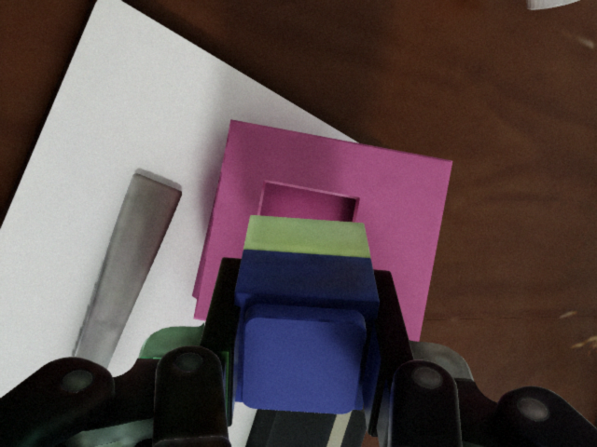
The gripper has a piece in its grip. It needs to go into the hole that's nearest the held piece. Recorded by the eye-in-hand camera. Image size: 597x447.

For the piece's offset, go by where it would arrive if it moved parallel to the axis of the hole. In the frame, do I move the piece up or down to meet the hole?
up

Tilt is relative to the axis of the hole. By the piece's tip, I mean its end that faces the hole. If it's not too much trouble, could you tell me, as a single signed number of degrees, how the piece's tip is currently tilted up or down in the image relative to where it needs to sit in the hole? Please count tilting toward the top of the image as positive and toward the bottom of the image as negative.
+26°

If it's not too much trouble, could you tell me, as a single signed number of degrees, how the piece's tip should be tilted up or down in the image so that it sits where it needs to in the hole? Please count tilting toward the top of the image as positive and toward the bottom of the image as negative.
-26°

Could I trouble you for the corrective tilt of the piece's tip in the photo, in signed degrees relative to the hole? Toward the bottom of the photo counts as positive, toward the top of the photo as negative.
+26°

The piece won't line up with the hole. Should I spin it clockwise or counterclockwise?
Spin it 6° clockwise.

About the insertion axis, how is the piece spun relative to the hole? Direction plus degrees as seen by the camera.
CCW 6°
